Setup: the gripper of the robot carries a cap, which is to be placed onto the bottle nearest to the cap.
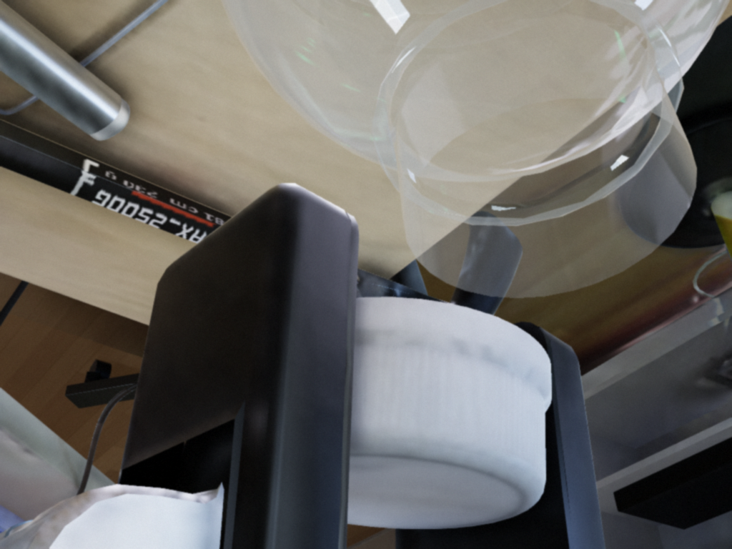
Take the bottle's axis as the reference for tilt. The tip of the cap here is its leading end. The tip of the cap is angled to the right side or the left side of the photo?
It is angled to the right side.
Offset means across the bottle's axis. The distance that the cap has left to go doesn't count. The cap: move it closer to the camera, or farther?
Closer
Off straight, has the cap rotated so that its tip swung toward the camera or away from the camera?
Toward the camera
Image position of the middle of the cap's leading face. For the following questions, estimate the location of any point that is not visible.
x=396, y=367
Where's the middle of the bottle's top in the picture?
x=526, y=131
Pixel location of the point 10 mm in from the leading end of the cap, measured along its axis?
x=391, y=472
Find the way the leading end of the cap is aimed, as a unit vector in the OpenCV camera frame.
[0.07, -0.87, 0.50]
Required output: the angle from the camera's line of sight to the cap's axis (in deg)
67 degrees
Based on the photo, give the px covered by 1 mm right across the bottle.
11.4
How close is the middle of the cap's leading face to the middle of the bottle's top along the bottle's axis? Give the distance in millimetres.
14.0 mm
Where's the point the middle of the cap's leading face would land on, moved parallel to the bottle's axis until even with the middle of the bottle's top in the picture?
x=387, y=252
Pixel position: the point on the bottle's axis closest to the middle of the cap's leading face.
x=556, y=252
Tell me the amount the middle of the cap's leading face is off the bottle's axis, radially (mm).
20.2 mm
